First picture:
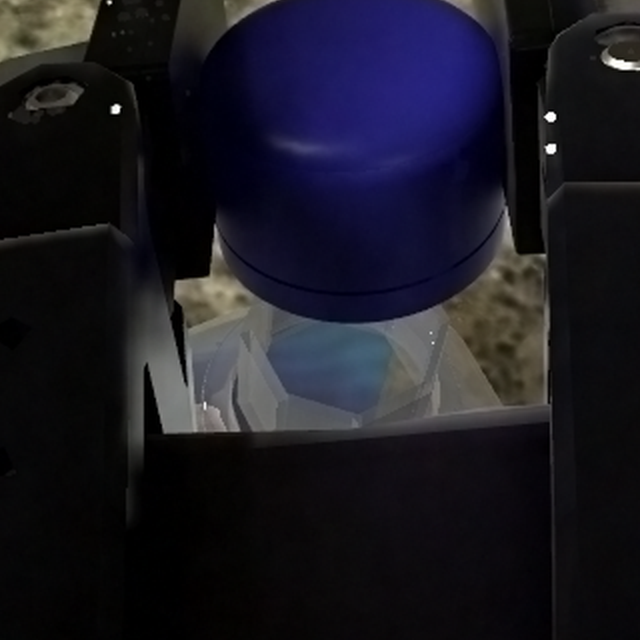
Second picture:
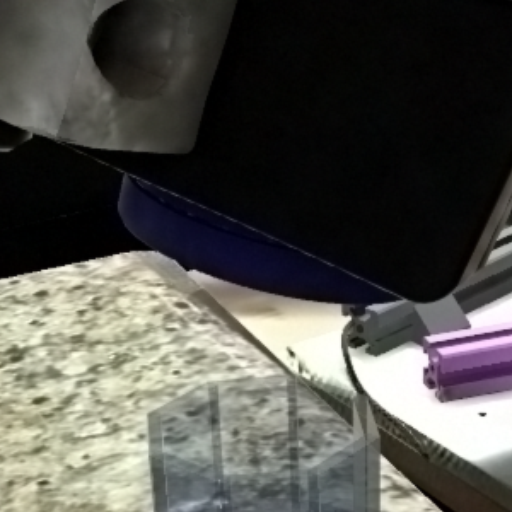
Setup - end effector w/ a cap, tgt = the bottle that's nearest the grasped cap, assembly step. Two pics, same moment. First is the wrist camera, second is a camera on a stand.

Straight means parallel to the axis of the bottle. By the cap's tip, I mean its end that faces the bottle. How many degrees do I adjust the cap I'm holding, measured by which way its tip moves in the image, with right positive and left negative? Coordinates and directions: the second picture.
17°
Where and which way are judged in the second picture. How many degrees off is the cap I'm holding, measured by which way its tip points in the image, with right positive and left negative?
-17°
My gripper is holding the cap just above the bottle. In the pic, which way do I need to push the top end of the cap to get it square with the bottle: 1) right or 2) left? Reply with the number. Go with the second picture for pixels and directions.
2
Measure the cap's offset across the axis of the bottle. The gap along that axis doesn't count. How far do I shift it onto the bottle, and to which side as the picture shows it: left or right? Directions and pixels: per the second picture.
2.0 mm to the left
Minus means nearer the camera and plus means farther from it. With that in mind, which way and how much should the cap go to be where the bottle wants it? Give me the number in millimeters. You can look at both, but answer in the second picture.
+0.8 mm
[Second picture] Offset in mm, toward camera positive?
0.8 mm
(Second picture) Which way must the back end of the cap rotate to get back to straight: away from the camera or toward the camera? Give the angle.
Toward the camera, 2°
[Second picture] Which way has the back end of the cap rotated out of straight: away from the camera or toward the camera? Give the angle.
Away from the camera, 2°
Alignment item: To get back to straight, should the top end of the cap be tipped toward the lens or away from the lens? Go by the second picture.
The top end should be tipped 2° toward the lens.
